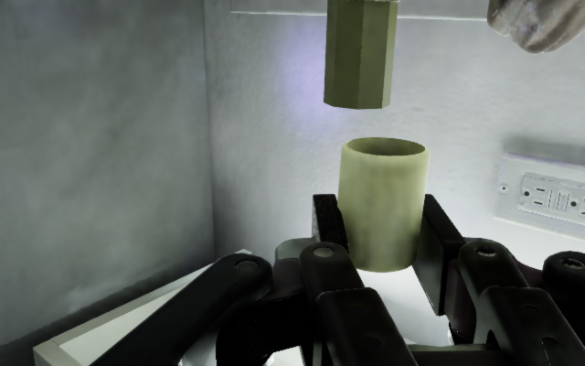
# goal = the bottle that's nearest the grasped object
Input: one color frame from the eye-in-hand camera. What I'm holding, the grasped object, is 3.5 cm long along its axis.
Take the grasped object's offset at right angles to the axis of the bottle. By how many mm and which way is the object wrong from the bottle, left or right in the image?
10 mm right

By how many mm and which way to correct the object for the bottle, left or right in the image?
10 mm left

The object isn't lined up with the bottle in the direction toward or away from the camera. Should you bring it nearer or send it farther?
Farther
